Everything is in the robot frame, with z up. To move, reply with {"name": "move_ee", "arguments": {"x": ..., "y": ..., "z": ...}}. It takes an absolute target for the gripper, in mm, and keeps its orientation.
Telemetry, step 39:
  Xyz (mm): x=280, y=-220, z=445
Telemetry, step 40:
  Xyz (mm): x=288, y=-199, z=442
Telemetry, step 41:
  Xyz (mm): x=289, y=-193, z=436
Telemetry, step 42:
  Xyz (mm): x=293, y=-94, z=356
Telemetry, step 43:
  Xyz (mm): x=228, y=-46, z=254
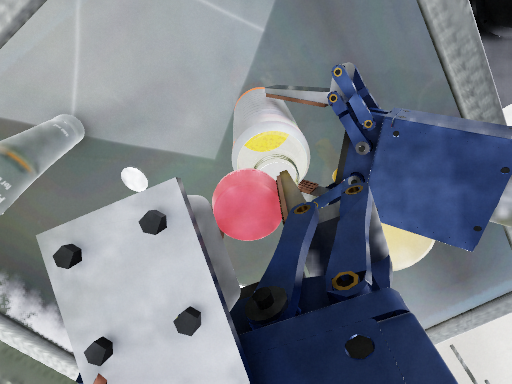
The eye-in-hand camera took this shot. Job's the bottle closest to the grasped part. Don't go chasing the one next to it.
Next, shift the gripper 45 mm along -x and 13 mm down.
{"name": "move_ee", "arguments": {"x": 183, "y": -46, "z": 241}}
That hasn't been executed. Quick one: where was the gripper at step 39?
x=280, y=-220, z=445
